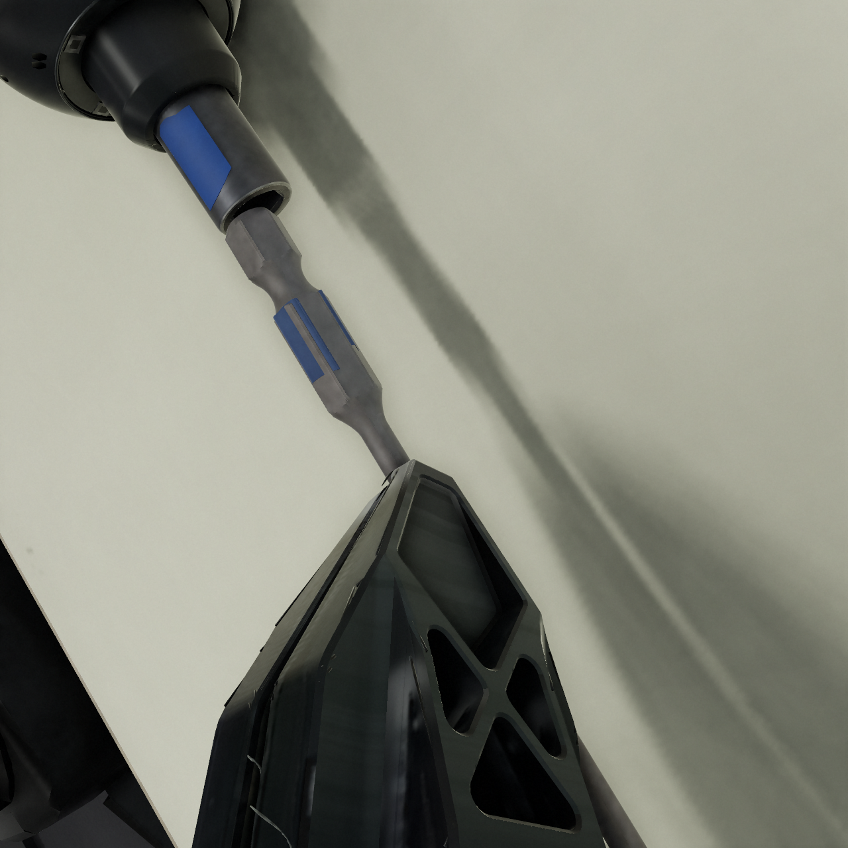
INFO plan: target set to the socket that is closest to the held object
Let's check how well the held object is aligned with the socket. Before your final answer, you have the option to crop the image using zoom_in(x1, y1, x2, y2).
zoom_in(120, 170, 420, 470)
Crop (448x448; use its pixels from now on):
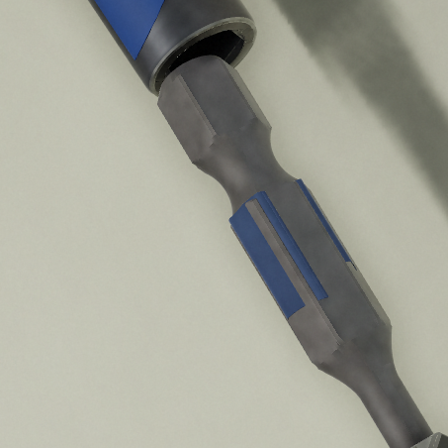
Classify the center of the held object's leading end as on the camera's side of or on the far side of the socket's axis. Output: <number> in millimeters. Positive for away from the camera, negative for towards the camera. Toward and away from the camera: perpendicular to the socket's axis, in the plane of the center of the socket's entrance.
-1.6
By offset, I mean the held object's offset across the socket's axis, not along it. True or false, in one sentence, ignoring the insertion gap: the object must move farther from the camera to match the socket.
True, it must move farther from the camera.
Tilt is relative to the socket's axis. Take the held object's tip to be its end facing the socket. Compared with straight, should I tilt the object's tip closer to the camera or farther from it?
Closer to the camera.
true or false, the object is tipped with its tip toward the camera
false
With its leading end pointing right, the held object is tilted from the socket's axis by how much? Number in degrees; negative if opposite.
3
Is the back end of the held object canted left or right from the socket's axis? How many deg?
Left, 3°
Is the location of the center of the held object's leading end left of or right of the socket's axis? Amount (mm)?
Left, 1.7 mm
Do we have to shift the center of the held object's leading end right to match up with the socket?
Yes
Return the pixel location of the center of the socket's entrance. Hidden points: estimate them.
(205, 60)
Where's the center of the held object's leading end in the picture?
(190, 76)
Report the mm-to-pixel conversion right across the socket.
12.3
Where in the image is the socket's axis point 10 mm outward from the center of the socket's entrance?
(273, 160)
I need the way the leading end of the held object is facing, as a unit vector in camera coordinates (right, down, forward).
[-0.52, -0.84, 0.13]
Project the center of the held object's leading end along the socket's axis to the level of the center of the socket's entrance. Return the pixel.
(183, 64)
